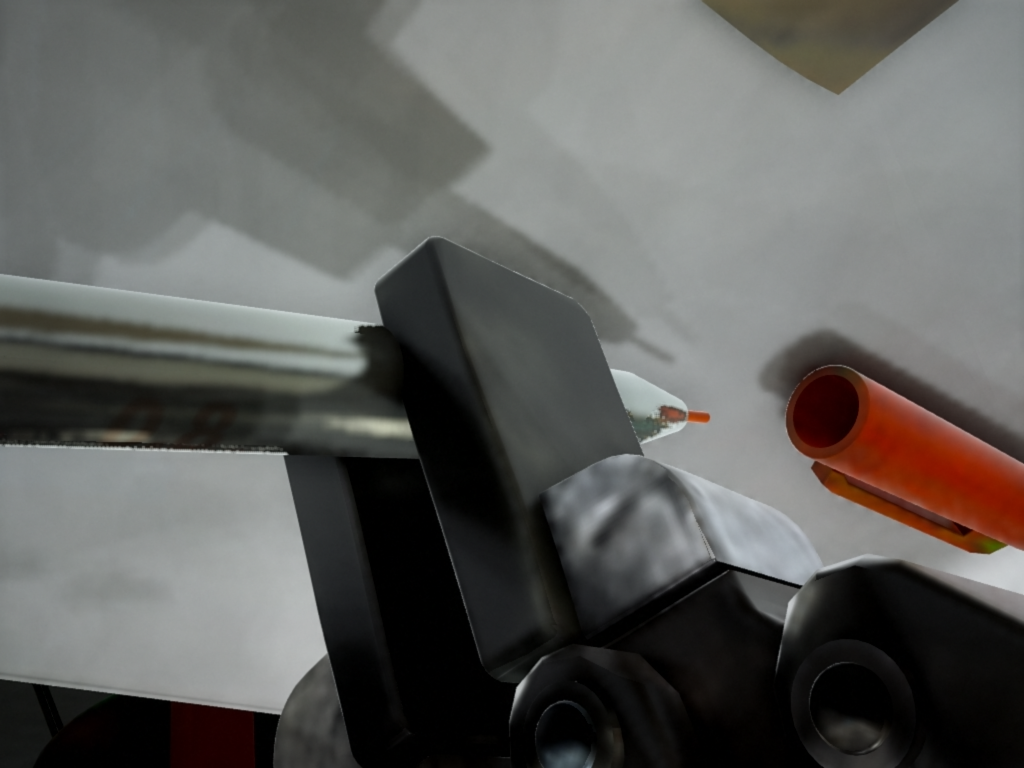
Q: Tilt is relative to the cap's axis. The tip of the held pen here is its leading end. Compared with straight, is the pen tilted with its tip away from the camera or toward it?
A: It's tilted with its tip away from the camera.
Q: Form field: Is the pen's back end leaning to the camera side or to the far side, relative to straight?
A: The back end leans 16° to the camera side.
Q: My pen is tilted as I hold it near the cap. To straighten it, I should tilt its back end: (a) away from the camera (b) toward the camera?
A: a
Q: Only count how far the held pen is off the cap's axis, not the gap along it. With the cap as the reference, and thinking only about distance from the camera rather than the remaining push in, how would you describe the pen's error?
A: Further from the camera than the target
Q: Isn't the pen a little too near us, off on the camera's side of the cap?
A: No
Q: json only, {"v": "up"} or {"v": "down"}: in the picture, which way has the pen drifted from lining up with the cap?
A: {"v": "down"}
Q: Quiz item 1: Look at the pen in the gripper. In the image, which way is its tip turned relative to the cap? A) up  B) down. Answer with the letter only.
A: A
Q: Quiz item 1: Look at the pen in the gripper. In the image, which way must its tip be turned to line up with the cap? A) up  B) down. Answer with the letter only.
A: B
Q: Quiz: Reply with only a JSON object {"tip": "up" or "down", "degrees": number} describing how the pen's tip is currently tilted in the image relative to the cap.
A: {"tip": "up", "degrees": 8}
